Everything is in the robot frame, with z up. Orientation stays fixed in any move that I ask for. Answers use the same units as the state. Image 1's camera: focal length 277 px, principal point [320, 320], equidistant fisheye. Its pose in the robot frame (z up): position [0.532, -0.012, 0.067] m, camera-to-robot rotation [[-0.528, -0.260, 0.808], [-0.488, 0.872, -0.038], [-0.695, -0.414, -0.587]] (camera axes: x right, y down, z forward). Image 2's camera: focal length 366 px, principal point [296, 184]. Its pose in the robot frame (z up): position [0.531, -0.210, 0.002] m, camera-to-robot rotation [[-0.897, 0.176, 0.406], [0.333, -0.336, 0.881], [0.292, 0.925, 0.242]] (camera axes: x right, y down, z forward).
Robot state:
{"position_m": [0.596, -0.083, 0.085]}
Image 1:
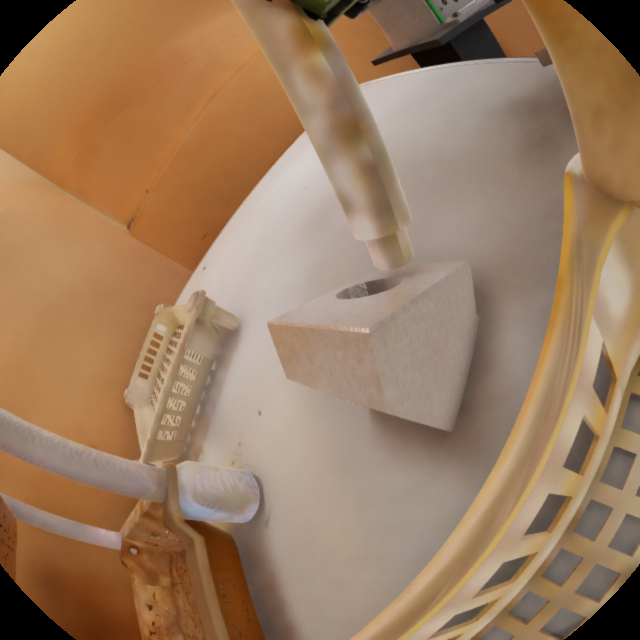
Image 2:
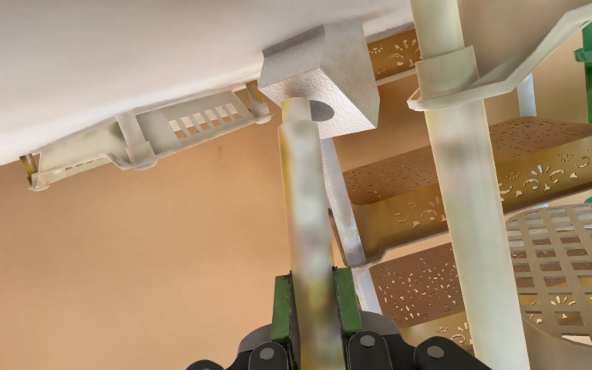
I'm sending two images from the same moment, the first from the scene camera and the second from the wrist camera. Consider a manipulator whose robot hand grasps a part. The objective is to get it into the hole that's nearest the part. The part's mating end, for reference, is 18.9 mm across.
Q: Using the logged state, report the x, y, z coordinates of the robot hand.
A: [0.596, -0.083, 0.085]
